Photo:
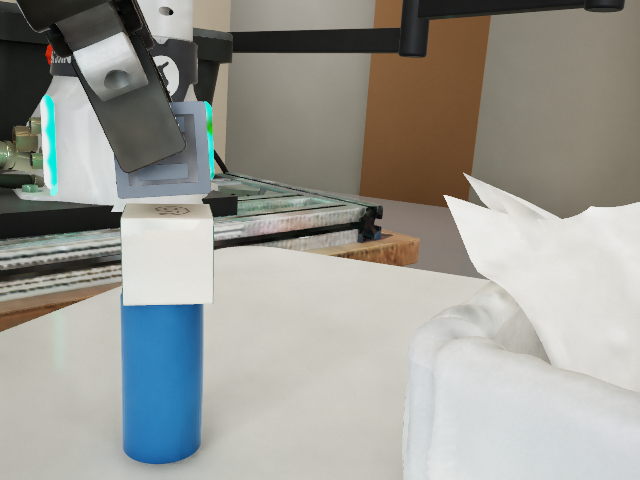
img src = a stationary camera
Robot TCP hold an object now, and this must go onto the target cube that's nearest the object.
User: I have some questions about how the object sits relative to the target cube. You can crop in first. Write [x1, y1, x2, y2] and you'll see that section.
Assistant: [60, 80, 260, 280]
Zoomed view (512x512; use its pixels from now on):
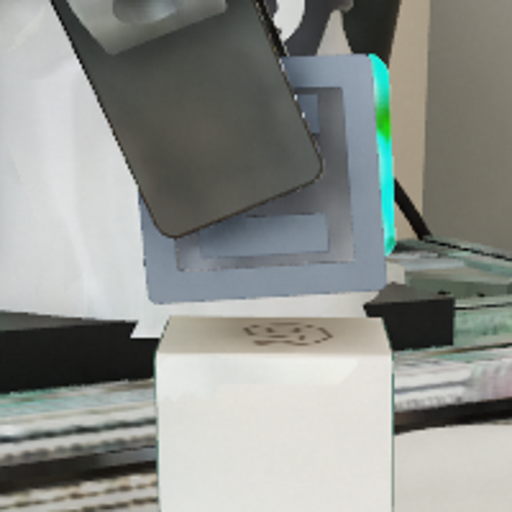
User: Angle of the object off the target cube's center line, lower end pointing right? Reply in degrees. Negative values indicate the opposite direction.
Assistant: 5.0
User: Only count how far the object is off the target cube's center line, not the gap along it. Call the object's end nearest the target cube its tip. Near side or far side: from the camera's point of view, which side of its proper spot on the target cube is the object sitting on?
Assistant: Far side
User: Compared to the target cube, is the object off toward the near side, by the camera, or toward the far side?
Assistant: Toward the far side, 3 mm.
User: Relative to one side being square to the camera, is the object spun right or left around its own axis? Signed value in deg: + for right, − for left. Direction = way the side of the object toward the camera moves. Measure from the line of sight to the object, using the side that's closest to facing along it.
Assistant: -1.8
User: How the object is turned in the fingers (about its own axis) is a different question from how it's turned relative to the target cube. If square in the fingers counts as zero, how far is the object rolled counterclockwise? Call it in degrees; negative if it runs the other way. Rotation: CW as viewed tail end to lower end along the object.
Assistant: 2.1
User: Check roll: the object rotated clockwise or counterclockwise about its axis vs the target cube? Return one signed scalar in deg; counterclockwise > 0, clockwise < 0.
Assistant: -0.6
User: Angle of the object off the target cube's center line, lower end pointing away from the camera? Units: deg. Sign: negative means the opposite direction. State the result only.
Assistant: -4.3
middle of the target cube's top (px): (276, 332)
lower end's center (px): (272, 288)
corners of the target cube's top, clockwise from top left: (168, 311), (383, 316), (395, 355), (151, 351)
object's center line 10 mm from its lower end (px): (266, 215)
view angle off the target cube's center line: 79.5°
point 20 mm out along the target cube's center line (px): (277, 185)
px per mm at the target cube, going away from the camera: 1.3
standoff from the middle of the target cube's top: 6 mm
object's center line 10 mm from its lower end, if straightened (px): (273, 215)
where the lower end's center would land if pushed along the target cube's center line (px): (272, 328)
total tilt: 6.6°
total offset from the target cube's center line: 3 mm
